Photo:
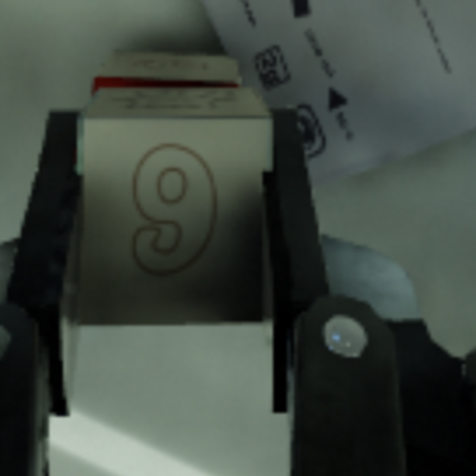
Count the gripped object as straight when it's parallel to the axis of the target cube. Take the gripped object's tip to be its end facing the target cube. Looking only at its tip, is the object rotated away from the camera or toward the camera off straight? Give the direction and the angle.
Away from the camera, 4°
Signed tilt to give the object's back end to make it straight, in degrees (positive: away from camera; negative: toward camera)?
+4°
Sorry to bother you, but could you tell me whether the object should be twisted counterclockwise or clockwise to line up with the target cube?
Clockwise
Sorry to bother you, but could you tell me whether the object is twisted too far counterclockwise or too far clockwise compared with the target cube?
Counterclockwise
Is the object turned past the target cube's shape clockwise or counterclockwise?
counterclockwise
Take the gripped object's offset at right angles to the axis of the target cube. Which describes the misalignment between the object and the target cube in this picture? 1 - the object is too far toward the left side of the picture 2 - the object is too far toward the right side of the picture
2
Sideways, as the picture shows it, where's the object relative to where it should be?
Too far right
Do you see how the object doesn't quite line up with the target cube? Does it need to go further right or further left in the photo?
It needs to go further left.
